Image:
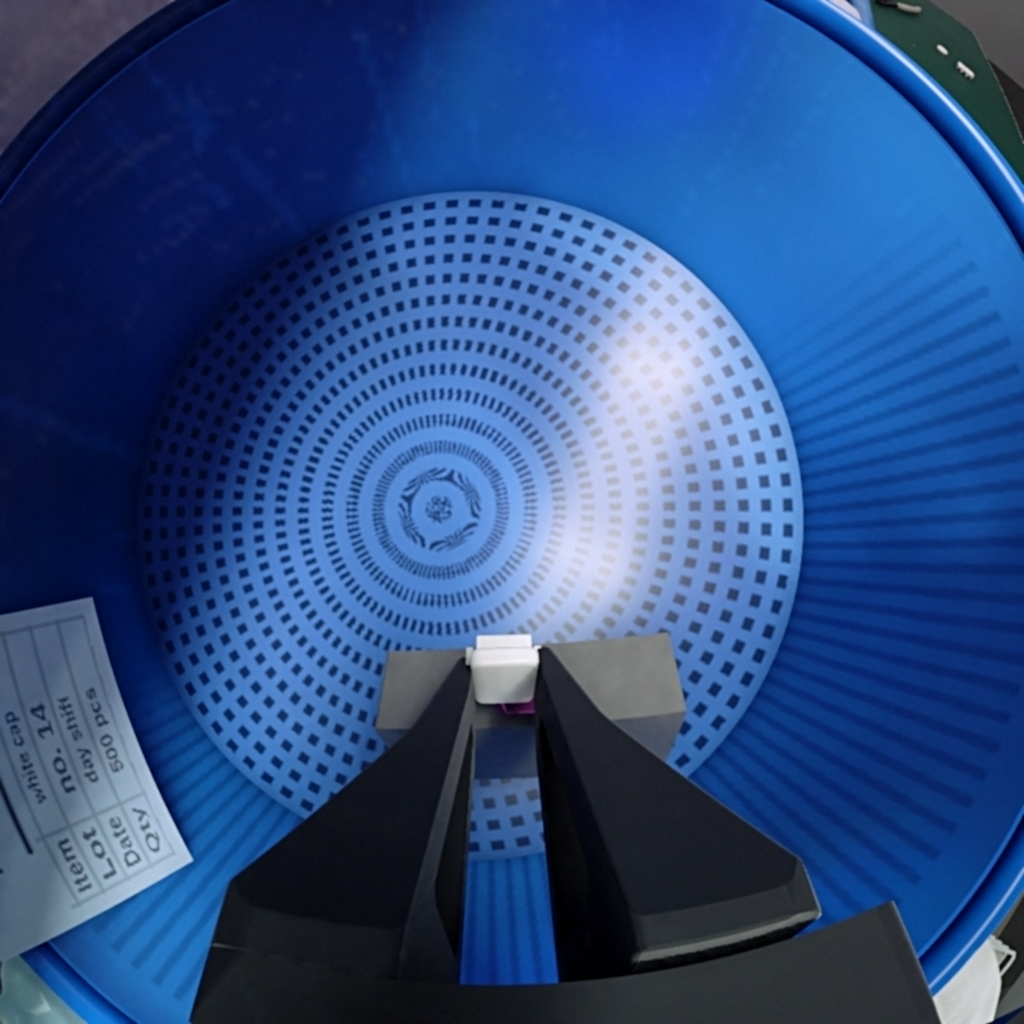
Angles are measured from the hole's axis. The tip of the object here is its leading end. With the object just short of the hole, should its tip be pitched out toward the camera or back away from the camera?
Out toward the camera
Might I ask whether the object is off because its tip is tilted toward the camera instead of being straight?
No
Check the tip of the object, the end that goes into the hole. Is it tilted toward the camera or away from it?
Away from it
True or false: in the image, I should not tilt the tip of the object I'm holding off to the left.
True
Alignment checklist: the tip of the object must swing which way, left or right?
right
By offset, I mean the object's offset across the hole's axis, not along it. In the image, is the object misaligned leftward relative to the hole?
Yes
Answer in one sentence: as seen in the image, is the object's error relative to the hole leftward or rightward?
Its error is leftward.
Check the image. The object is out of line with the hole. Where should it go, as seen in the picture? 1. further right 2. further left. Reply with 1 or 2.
1
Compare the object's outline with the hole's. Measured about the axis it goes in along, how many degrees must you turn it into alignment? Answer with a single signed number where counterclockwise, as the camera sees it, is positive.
-2 degrees
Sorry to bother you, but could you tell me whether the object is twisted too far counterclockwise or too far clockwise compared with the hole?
Counterclockwise
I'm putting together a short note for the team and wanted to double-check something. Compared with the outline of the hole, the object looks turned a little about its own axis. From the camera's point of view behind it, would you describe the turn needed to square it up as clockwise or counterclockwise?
Clockwise
